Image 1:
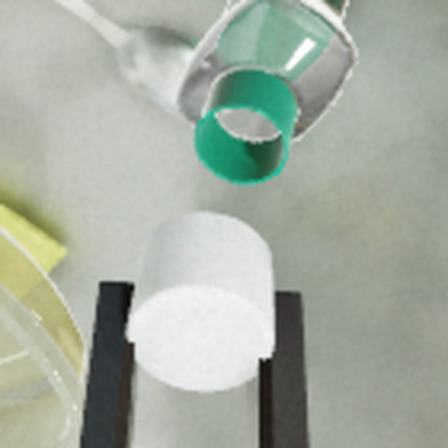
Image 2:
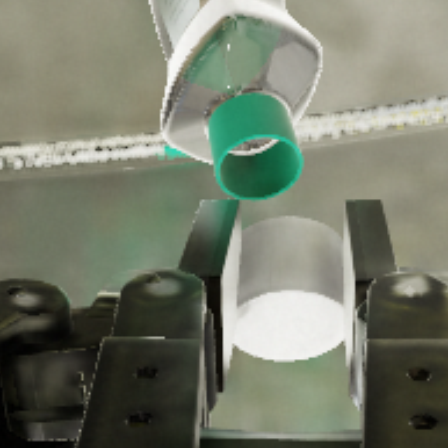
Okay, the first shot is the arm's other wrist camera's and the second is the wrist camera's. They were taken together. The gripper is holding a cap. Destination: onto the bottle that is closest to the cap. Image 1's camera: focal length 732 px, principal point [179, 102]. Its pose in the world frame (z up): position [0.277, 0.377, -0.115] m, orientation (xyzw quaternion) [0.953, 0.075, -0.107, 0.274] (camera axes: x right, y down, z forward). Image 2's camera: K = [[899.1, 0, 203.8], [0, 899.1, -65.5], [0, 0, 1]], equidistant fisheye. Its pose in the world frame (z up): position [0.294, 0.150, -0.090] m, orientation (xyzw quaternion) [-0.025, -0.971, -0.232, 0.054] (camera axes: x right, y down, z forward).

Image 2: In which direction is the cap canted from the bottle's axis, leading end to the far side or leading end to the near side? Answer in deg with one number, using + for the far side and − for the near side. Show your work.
If it were straight, the cap would be seen about 49° from end-on
It's seen about 50° from end-on
Its tail end leans 50 - 49 = 1° to the far side, so its leading end points to the near side
So: -1

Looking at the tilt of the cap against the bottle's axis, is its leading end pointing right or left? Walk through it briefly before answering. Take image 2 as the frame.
Leading end at [286, 255]
10 mm back along its center line: [287, 294]
If it were straight, that would be at [296, 292]
The difference has a component of 8.6 px left
At about 5.3 px/mm, that's 8.6 / 5.3 = 1.6 mm
Its tail end leans asin(1.6 / 10) = 9° that way, so its leading end points right
So: right

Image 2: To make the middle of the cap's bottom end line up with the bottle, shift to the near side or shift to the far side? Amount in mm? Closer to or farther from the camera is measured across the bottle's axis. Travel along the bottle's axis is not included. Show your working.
Image 2: leading end at [286, 255], bottle at [259, 168]
Image 1: leading end at [205, 264], bottle at [240, 146]
Let g be the gap along the axis, d the offset away from image 2's camera, and s the offset to the right in image 2
s ≈ 0.9 mm
In image 2 it looks 18.2 mm out along the axis: 0.68 g + 0.73 d = 18.2
In image 1 it looks 21.8 mm out along the axis: 0.58 g - 0.77 d + 0.26 s = 21.8
Solving: g = 31.4 mm, d = -4.3 mm
So: far side, 4.3 mm
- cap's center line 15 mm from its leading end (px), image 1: [200, 328]
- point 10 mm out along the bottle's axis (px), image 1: [231, 174]
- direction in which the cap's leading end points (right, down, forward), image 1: [0.09, -0.49, 0.87]
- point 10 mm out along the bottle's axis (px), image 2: [267, 198]
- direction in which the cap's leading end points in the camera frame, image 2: [0.04, -0.49, 0.87]
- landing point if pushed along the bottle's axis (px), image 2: [260, 154]
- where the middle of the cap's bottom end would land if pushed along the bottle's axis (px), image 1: [237, 162]
